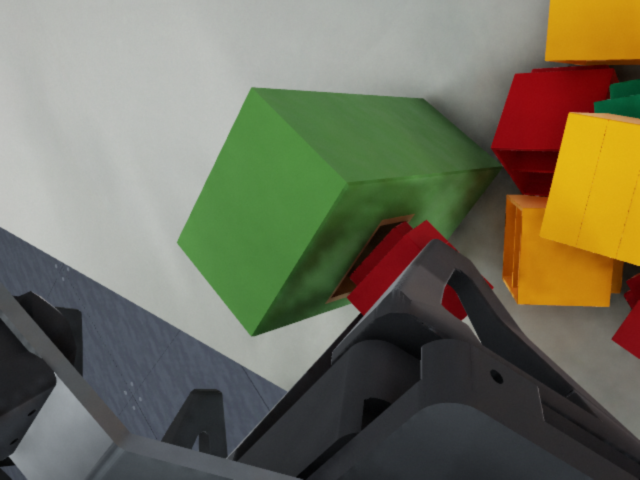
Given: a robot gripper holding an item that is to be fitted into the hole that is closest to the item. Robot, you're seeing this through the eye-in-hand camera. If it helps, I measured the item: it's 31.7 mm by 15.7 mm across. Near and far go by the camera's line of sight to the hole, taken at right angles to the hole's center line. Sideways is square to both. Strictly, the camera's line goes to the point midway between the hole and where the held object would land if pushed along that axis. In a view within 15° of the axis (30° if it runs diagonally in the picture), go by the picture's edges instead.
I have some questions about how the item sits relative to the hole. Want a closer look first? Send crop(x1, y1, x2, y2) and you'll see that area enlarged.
crop(270, 120, 500, 350)
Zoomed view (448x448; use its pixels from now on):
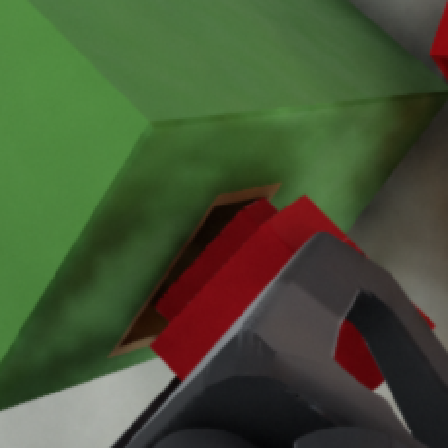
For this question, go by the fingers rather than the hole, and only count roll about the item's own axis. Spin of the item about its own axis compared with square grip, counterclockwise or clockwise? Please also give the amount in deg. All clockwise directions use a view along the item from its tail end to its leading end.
4 deg counterclockwise
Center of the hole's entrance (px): (193, 271)
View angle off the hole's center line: 70 deg
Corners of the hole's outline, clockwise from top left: (214, 206), (270, 195), (175, 328), (118, 346)
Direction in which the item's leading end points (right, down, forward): [-0.68, -0.71, 0.17]
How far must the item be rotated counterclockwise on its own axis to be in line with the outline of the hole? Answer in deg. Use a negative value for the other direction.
-2
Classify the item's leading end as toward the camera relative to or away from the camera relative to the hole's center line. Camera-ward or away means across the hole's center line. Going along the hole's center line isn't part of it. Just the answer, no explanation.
Toward
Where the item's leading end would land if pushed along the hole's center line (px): (194, 239)
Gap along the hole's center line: 2.9 mm
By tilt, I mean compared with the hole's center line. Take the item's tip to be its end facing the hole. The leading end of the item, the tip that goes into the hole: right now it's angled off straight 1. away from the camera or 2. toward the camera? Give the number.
2
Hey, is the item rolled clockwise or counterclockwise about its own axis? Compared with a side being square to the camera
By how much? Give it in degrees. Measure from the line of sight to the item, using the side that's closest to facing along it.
33 deg counterclockwise
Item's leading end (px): (206, 251)
